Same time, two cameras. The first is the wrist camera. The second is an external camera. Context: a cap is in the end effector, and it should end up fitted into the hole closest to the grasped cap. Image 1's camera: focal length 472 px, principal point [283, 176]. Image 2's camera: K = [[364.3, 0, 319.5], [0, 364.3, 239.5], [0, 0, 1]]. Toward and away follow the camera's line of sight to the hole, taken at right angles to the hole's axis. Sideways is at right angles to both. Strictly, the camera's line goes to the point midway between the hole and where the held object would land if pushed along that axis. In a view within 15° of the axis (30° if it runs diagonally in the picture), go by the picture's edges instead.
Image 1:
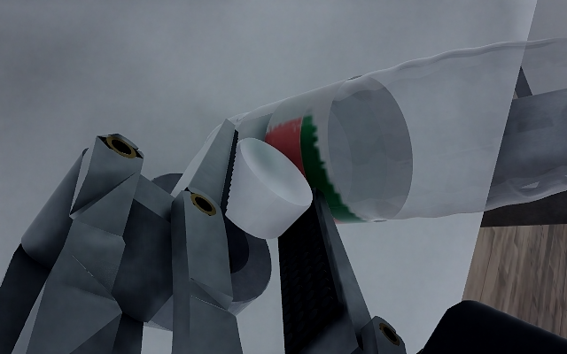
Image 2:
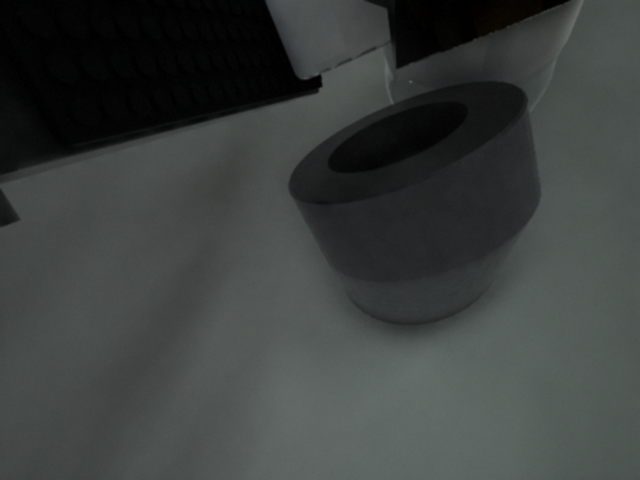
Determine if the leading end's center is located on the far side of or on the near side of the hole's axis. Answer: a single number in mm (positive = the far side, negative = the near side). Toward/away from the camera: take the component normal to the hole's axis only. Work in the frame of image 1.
-2.0
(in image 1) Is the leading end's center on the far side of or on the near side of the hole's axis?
near side
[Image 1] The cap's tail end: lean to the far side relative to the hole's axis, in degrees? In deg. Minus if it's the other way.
5
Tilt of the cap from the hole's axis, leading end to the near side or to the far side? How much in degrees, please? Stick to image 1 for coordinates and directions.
5 deg to the near side
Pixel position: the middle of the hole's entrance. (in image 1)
[210, 232]
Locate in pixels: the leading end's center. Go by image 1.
[245, 205]
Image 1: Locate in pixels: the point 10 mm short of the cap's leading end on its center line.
[262, 186]
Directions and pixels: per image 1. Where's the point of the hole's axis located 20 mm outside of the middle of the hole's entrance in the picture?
[241, 200]
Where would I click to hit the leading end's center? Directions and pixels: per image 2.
[367, 51]
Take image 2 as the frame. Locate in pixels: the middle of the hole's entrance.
[392, 135]
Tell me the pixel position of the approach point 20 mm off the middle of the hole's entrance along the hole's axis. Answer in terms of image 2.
[365, 55]
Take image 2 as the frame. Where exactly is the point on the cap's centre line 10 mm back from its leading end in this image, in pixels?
[351, 2]
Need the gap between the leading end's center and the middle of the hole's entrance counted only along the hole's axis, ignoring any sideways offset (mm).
20.9
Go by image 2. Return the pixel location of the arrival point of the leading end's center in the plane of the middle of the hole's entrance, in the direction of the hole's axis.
[396, 137]
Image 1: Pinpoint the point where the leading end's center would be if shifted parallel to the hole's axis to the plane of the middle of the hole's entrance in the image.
[212, 238]
